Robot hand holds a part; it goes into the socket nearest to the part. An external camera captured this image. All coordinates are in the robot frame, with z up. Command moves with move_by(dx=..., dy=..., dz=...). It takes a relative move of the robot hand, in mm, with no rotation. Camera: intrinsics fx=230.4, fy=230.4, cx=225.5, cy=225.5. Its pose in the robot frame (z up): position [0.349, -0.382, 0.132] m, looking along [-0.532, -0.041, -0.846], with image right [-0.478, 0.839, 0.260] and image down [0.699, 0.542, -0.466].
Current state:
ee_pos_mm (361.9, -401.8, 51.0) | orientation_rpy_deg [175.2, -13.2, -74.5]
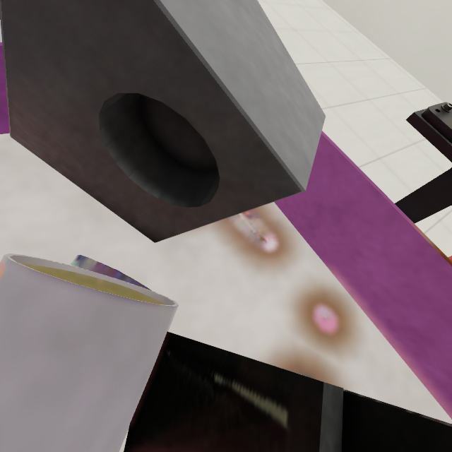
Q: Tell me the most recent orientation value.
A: [175.2, -13.2, -74.5]
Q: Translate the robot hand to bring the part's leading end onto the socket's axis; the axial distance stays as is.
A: move_by(dx=1.2, dy=-9.4, dz=1.0)
